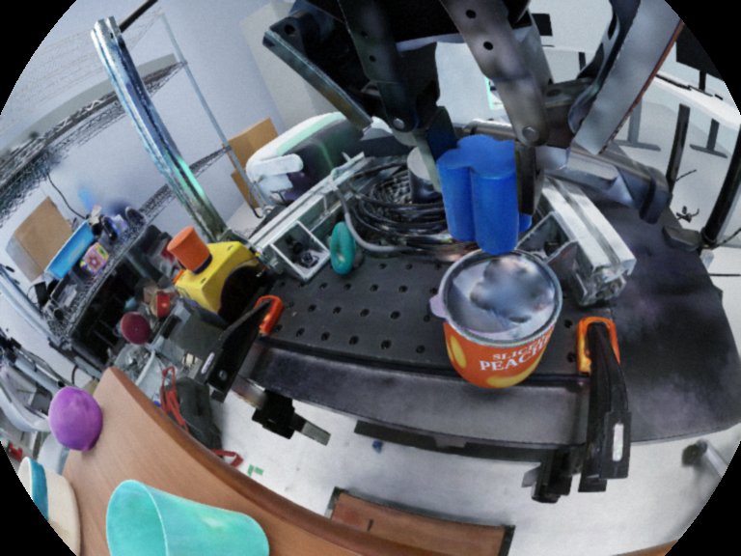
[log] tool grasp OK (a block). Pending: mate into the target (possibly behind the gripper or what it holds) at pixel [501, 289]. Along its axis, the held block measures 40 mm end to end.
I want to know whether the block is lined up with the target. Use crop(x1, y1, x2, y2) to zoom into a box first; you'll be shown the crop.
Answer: crop(330, 60, 690, 420)
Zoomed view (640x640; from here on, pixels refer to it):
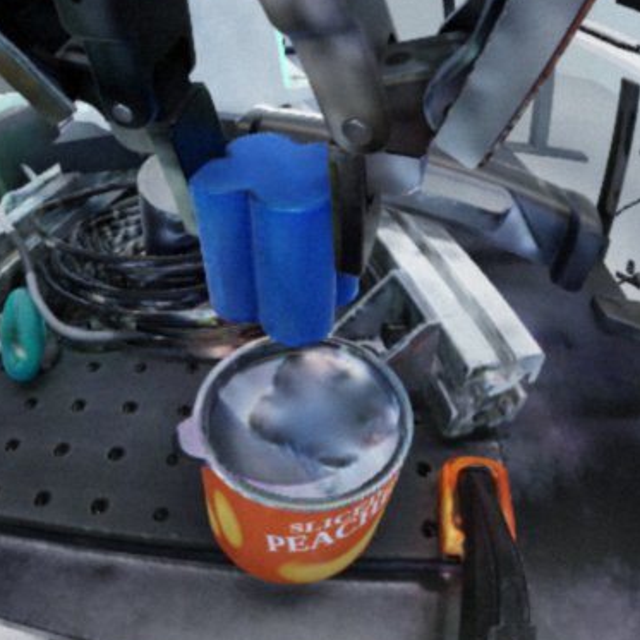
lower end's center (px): [285, 293]
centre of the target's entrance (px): [304, 408]
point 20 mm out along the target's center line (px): [308, 358]
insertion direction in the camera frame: [0.29, 0.66, 0.69]
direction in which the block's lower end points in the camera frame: [0.31, 0.64, 0.70]
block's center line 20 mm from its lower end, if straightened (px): [283, 232]
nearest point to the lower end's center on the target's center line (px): [308, 350]
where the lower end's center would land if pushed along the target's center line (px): [285, 350]
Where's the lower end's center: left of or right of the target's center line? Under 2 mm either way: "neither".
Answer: left
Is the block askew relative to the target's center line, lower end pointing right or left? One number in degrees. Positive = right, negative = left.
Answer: 1
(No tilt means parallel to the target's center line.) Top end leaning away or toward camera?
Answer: toward
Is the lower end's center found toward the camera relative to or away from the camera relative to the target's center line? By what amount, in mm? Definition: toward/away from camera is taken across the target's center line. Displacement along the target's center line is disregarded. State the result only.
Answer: 23 mm away
